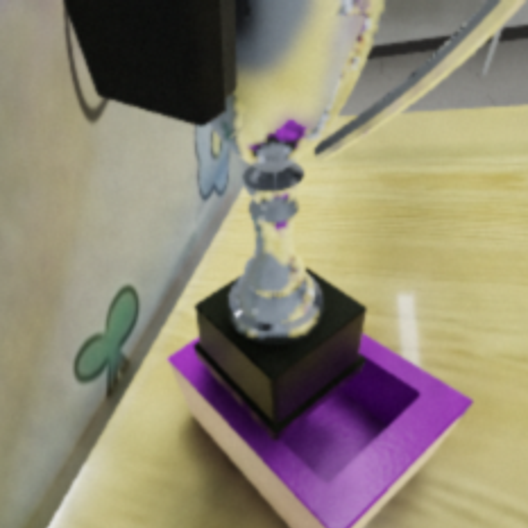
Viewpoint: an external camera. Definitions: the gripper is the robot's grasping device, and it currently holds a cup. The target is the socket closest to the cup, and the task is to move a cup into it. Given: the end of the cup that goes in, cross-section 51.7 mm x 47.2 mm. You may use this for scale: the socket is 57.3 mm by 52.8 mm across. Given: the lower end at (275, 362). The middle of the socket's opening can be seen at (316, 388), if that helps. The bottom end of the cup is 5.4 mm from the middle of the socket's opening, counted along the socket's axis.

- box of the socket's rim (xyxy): [223, 320, 422, 485]
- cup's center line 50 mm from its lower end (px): (278, 271)
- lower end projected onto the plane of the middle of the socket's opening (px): (275, 370)

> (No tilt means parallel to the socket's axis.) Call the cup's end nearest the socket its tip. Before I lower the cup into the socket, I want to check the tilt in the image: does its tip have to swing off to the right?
Yes

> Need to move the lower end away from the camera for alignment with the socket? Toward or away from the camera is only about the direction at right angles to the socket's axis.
no

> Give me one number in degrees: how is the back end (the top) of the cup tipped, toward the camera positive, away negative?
+4°

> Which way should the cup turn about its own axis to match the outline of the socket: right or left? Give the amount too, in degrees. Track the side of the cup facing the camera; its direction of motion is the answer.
right, 1 degree

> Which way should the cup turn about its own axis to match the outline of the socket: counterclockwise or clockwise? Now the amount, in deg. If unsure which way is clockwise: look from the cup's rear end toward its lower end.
counterclockwise, 1 degree
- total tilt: 5 degrees
